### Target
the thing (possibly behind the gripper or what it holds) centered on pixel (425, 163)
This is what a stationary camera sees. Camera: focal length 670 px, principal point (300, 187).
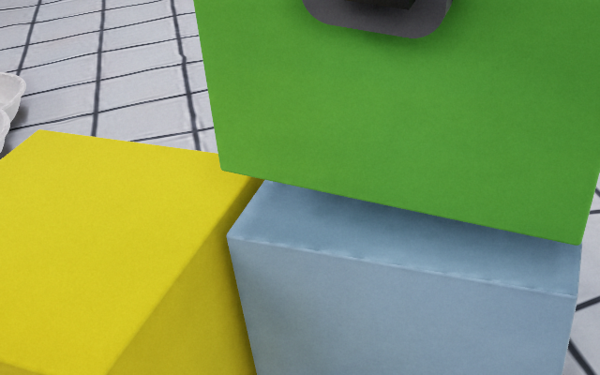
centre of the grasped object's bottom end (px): (429, 112)
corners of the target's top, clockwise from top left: (331, 81), (595, 104), (579, 299), (222, 234)
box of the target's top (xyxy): [222, 81, 595, 299]
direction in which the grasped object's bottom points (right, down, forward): [0.06, 0.79, 0.60]
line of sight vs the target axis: 56 degrees
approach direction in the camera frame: [0.10, 0.81, 0.58]
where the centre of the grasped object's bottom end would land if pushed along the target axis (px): (429, 154)

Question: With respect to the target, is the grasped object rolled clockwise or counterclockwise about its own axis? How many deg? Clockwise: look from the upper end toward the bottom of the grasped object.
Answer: clockwise, 1 degree

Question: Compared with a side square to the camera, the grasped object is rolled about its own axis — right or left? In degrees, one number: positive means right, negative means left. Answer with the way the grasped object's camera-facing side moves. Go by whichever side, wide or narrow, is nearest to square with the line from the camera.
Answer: -12

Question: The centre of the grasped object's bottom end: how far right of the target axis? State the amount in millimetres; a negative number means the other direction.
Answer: 0.9

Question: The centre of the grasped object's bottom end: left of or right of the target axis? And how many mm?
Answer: right, 0.9 mm

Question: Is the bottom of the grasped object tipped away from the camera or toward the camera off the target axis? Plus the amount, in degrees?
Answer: away, 1 degree

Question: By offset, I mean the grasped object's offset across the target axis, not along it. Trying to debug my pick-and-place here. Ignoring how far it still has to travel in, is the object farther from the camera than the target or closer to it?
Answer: Farther

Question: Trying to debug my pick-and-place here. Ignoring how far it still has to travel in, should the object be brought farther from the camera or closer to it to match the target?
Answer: Closer
